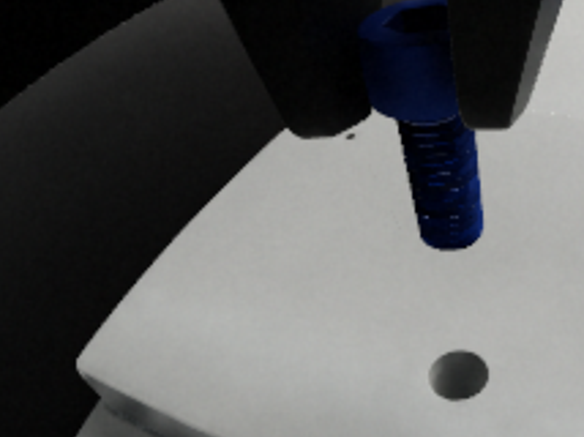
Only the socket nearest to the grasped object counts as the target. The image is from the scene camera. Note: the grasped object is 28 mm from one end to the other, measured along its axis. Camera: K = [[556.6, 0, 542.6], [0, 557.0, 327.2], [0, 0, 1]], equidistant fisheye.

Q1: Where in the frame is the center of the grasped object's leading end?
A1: (452,230)

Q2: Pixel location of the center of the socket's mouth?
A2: (458,374)

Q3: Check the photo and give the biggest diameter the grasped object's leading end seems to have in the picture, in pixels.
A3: 65

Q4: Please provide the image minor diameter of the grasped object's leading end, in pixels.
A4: 45

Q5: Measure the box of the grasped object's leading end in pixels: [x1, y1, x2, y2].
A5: [420, 208, 484, 254]

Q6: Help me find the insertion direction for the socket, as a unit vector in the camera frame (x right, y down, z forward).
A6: [-0.02, 0.64, 0.77]

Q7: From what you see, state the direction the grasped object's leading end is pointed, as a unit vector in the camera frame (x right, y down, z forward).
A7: [-0.01, 0.58, 0.82]

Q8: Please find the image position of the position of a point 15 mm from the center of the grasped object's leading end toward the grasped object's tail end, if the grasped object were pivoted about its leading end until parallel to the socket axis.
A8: (441,125)

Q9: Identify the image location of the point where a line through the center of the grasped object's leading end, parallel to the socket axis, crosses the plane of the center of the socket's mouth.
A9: (466,347)

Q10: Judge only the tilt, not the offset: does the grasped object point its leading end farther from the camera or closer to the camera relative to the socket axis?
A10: farther

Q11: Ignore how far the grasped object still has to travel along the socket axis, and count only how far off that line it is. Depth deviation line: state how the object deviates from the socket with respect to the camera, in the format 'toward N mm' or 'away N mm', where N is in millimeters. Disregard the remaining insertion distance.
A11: away 5 mm

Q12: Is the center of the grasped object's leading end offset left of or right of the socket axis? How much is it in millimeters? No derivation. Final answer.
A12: 2 mm right

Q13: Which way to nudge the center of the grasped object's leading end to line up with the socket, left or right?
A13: left

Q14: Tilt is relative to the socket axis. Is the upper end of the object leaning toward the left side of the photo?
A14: Yes
